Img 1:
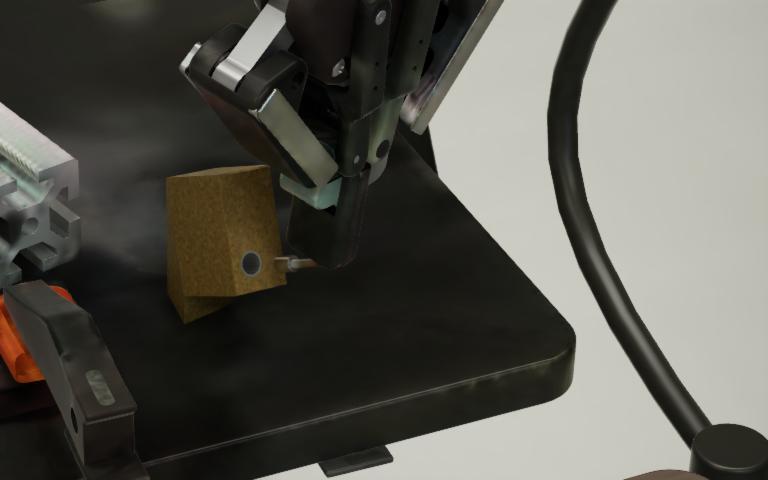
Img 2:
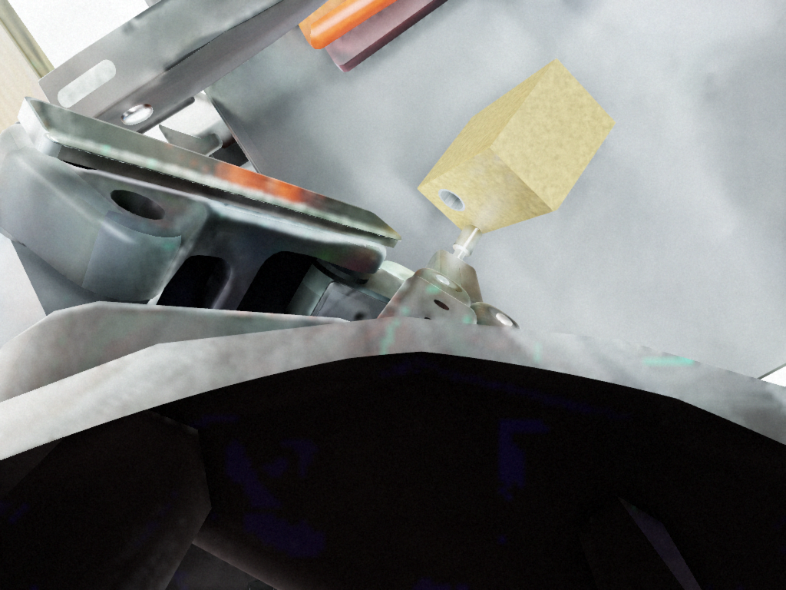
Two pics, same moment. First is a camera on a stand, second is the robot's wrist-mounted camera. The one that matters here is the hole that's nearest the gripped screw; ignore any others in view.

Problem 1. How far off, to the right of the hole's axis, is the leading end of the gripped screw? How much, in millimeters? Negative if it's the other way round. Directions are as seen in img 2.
9.8
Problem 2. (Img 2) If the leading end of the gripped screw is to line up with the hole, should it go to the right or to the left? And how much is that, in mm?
left, 9.8 mm
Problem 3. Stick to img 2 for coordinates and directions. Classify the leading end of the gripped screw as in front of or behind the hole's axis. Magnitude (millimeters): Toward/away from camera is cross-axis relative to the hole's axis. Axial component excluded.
behind, 5.0 mm
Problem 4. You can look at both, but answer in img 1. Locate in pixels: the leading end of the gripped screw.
[279, 264]
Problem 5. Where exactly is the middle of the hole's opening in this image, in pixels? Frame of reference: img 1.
[251, 263]
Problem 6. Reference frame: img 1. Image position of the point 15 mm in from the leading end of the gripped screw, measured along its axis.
[309, 263]
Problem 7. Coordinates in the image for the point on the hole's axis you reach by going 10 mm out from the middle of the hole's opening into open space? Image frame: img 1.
[269, 263]
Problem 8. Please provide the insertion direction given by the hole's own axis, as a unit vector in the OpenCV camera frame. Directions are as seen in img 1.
[-0.65, 0.01, 0.76]
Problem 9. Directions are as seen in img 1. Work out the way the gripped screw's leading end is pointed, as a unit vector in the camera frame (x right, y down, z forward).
[-0.70, 0.03, 0.72]
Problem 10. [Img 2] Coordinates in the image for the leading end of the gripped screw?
[474, 230]
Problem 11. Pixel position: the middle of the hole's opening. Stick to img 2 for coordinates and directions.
[451, 200]
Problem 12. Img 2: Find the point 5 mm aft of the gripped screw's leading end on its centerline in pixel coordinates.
[465, 244]
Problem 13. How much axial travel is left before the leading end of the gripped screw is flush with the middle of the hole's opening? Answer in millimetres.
0.8 mm
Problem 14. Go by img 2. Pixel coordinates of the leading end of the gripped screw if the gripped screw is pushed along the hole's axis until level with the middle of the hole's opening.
[475, 227]
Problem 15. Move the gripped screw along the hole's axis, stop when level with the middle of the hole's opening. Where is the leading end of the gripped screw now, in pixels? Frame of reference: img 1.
[277, 264]
